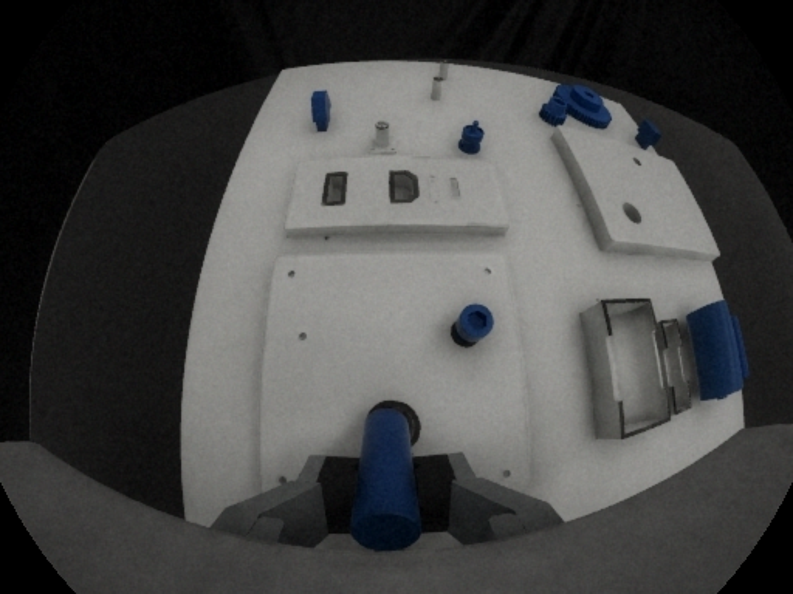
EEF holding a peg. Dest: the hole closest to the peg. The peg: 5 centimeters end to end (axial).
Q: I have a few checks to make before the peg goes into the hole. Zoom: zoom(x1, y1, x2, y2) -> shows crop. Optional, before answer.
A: zoom(250, 270, 550, 570)
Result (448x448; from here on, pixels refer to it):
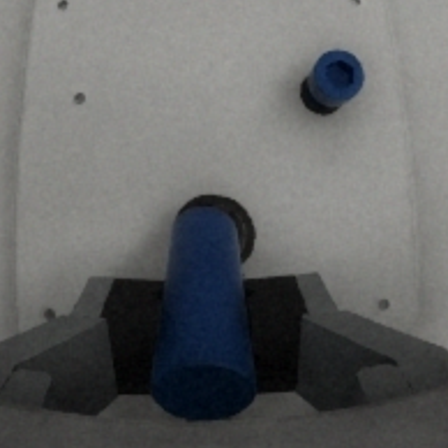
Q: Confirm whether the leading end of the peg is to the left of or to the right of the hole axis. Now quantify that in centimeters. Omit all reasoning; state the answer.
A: left, 0.25 cm
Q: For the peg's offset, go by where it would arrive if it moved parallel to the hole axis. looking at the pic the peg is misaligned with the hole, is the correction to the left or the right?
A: to the right
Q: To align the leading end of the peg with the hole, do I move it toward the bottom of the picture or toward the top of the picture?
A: down
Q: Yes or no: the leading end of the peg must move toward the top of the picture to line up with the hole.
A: no
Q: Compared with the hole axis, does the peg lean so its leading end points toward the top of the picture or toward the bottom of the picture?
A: up
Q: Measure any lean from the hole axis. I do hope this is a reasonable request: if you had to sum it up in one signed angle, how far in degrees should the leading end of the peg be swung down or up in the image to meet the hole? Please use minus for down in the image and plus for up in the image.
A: -28°
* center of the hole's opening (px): [213, 236]
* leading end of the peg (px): [203, 233]
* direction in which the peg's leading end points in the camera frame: [-0.03, -0.12, 0.99]
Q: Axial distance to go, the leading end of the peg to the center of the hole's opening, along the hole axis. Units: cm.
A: Can't tell exactly when looking along the axis: about 0.00 to 1.20 cm. A side view would settle it.
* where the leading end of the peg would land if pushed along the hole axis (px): [203, 232]
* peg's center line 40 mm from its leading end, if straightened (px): [201, 247]
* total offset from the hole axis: 0.27 cm
